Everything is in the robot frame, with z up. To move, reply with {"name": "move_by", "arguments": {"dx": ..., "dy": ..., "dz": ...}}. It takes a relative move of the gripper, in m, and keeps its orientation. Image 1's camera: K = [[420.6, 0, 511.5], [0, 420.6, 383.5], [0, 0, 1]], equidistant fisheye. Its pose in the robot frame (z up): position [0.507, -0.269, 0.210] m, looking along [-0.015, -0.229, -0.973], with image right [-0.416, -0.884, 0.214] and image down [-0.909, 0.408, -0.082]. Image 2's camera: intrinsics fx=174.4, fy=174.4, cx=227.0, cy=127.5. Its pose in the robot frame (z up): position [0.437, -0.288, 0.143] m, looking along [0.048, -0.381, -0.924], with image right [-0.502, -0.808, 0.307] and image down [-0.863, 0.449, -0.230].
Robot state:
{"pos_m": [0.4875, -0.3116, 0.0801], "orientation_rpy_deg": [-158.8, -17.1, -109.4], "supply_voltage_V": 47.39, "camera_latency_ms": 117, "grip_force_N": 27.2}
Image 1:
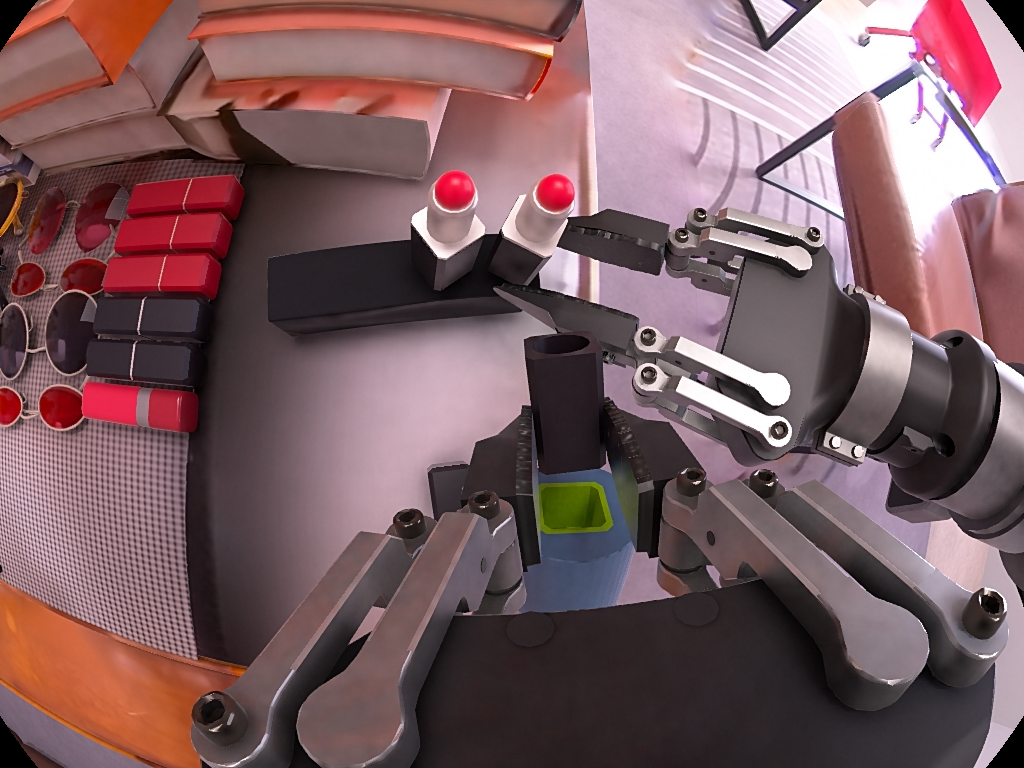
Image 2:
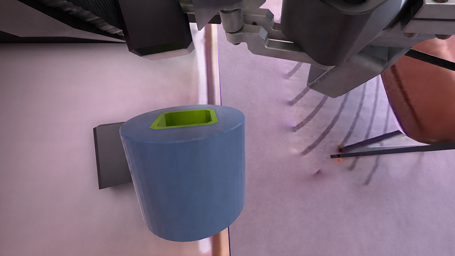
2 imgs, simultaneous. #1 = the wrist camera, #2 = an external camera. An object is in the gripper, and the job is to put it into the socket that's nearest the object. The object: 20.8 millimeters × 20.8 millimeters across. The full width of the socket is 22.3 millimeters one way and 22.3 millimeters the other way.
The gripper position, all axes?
[0.4875, -0.3116, 0.0801]
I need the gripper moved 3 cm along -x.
{"name": "move_by", "arguments": {"dx": -0.0300, "dy": 0.0000, "dz": 0.0000}}
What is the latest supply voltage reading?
47.39 V
